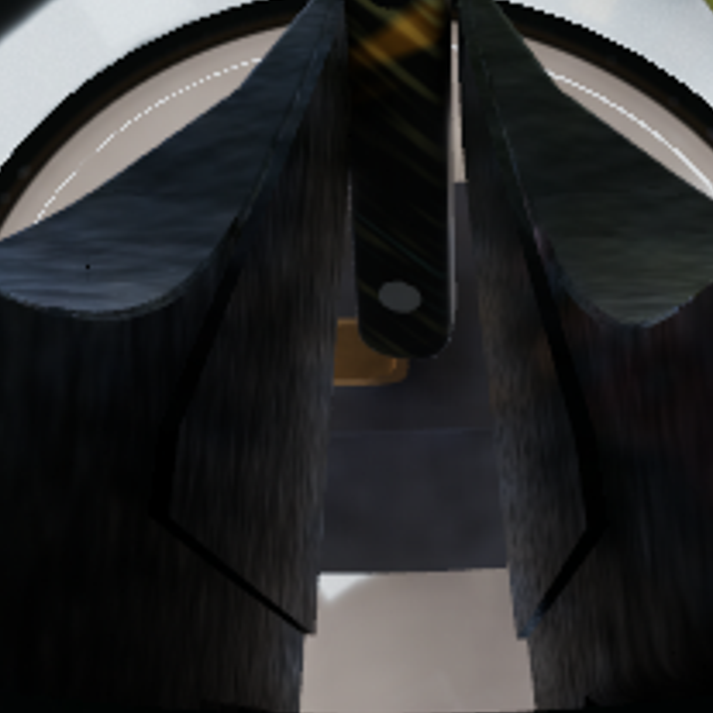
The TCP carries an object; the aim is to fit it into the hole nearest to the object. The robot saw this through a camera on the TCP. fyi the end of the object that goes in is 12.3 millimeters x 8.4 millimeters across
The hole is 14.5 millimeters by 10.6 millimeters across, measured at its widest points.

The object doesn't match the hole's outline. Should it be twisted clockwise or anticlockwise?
anticlockwise
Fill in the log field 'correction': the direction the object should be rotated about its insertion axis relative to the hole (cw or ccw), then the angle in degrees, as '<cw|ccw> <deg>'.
ccw 10
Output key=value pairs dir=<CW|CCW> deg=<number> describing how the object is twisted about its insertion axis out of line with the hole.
dir=CW deg=10
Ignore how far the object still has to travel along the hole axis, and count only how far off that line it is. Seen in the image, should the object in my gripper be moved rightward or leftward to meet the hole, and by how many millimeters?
Leftward, 9 mm
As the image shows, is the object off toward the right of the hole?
Yes
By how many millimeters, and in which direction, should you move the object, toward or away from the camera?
2 mm away from the camera
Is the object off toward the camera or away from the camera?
toward the camera
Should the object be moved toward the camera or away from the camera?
away from the camera
